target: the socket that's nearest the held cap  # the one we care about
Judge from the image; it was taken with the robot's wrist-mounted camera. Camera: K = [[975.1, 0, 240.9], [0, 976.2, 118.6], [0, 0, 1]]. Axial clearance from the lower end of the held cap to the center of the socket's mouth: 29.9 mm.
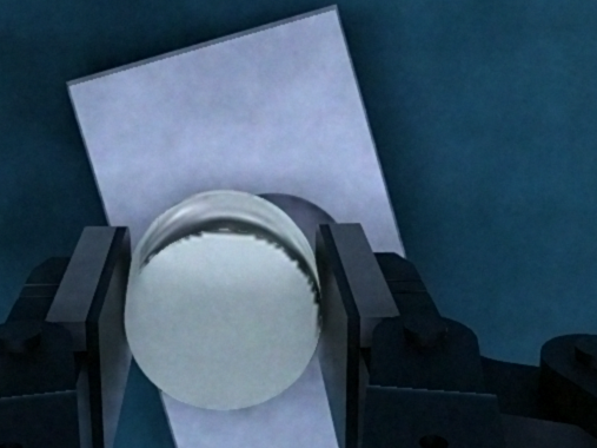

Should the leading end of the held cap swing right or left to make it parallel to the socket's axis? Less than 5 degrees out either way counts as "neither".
neither
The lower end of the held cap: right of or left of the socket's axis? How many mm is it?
Left, 9.6 mm
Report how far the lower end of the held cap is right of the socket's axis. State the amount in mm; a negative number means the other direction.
-9.6
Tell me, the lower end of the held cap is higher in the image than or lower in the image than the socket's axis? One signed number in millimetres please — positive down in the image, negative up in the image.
-7.6
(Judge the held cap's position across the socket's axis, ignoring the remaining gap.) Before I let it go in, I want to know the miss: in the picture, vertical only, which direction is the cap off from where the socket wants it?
Up
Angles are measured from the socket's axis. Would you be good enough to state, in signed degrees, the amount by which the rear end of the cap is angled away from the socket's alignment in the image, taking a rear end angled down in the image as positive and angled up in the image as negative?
+9°
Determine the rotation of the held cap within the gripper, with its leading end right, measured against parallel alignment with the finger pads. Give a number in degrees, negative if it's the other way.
0
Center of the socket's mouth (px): (272, 275)
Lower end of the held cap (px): (223, 274)
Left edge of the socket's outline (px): (189, 275)
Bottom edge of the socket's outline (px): (272, 356)
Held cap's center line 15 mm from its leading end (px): (223, 311)
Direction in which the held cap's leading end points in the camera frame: [-0.02, -0.23, 0.97]
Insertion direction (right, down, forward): [-0.01, -0.08, 1.00]
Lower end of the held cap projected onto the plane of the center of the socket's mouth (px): (224, 238)
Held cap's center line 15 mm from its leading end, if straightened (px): (222, 297)
